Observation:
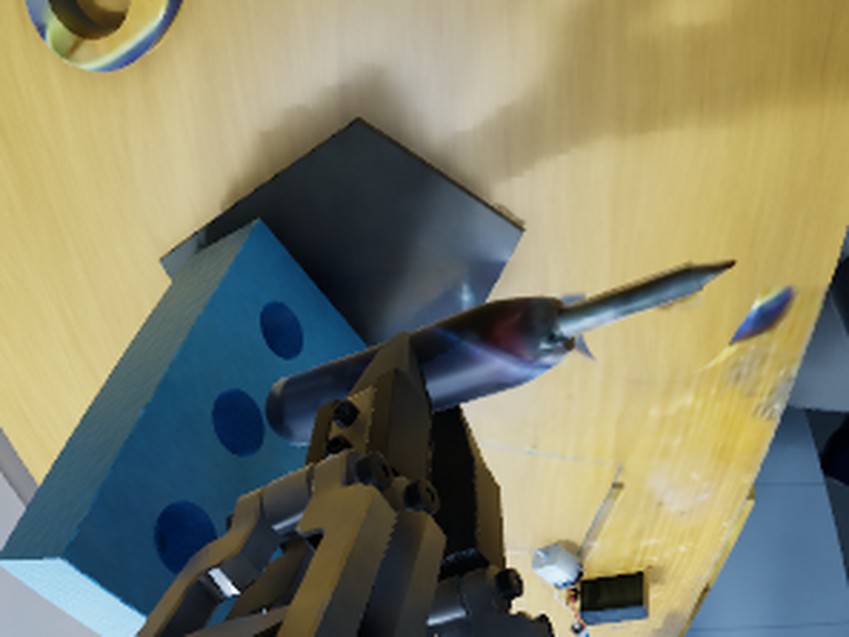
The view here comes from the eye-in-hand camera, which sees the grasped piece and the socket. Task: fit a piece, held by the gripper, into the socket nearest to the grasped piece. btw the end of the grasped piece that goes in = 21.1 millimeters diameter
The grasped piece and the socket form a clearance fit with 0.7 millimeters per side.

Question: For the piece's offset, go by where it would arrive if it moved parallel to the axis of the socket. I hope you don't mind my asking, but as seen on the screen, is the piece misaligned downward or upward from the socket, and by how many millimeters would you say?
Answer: Downward, 2 mm
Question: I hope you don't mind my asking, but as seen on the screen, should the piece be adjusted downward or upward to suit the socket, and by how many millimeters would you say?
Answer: Upward, 2 mm
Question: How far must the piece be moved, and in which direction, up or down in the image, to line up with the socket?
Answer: 2 mm up
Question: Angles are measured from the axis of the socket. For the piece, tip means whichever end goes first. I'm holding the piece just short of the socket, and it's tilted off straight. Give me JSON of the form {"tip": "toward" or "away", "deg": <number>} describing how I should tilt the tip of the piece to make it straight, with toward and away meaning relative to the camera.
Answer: {"tip": "toward", "deg": 6}
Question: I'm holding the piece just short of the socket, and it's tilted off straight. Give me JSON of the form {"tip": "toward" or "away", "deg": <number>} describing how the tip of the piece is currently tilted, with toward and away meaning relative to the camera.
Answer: {"tip": "away", "deg": 6}
